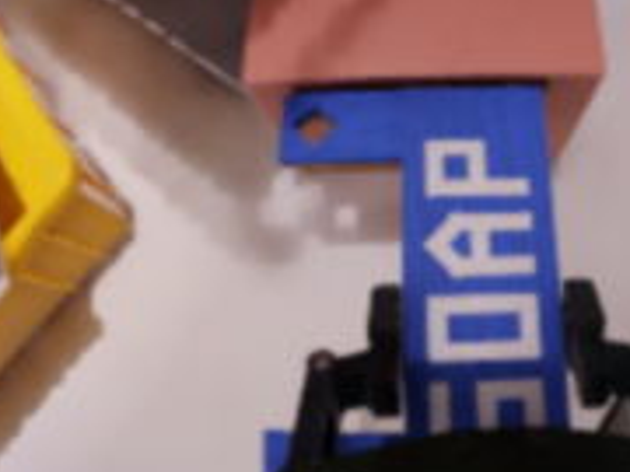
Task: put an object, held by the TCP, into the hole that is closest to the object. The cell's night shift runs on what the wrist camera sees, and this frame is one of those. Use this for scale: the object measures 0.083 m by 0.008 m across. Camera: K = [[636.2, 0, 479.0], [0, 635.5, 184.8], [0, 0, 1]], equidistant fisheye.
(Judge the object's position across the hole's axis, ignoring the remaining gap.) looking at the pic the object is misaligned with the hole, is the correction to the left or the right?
to the right

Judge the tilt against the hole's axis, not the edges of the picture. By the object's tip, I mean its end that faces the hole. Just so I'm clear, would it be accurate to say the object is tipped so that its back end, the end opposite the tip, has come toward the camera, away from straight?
Yes

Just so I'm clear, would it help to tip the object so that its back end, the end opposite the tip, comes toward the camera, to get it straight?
No
